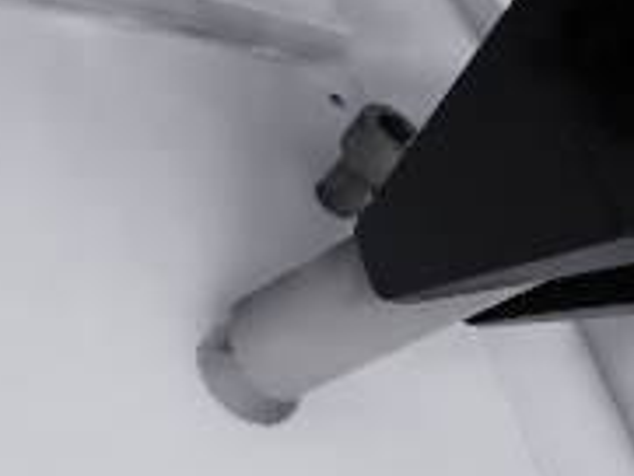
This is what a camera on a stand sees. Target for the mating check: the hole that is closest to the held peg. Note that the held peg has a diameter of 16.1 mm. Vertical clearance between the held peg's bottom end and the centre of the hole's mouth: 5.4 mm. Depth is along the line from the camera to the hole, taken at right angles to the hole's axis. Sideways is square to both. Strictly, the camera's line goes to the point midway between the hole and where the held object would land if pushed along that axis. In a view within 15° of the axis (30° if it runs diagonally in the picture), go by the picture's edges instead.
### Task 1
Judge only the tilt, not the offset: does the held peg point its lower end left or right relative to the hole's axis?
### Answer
Left
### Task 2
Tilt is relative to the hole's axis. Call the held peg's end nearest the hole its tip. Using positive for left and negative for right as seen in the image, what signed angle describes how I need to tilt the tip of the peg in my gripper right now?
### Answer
-16°
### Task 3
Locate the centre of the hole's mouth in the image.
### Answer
[250, 372]
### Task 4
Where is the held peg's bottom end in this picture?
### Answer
[266, 348]
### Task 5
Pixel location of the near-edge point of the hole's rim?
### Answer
[221, 404]
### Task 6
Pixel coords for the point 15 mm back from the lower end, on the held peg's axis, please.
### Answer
[348, 306]
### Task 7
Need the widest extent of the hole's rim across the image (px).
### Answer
118 px
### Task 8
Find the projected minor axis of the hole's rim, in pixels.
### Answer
82 px
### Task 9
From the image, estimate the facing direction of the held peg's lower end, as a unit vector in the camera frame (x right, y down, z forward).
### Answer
[-0.66, 0.36, 0.66]
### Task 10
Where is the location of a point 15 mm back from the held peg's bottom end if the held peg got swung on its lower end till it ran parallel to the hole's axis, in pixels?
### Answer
[323, 287]
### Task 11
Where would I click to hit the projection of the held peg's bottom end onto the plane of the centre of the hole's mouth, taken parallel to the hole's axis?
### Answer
[248, 369]
